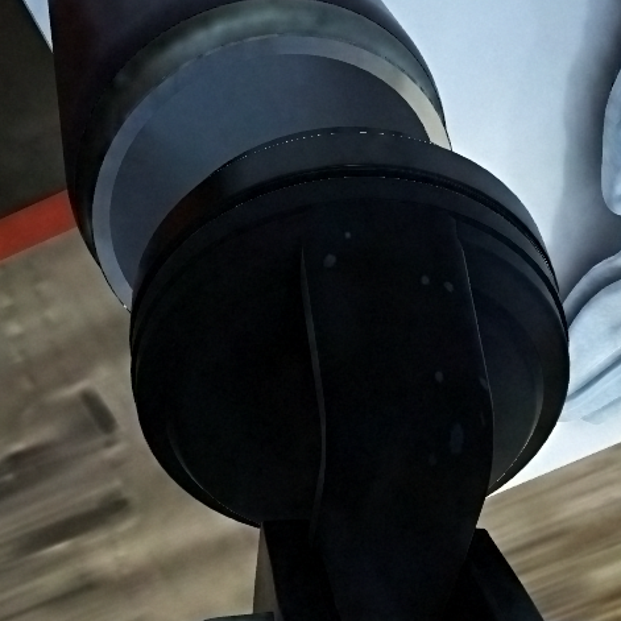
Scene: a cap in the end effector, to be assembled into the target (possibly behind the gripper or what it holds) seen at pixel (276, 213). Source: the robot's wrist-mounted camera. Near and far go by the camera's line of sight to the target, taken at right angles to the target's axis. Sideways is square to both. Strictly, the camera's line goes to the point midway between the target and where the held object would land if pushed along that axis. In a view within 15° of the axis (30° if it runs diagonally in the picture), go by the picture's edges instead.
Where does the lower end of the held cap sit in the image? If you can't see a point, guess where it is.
(335, 284)

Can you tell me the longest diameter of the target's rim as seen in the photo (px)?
337 px

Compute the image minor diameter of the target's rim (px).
285 px

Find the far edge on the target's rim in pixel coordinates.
(327, 334)

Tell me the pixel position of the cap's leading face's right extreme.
(515, 231)

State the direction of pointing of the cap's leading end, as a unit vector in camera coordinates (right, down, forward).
[-0.01, -0.67, 0.74]

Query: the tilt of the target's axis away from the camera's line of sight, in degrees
32.1°

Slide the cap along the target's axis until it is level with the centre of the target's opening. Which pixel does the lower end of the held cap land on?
(305, 213)

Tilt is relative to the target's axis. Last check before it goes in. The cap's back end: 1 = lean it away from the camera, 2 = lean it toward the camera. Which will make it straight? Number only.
2

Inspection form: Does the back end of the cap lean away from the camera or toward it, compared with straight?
The back end leans 1.9° away from the camera.

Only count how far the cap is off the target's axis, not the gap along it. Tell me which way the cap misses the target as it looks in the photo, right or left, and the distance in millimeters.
Right, 5.6 millimeters

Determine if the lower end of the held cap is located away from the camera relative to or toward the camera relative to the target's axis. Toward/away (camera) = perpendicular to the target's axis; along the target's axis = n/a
Away

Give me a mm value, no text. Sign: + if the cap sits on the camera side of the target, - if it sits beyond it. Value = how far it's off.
-2.7

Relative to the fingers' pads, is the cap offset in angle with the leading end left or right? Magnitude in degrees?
Right, 0.5°

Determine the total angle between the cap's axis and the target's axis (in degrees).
10.1°
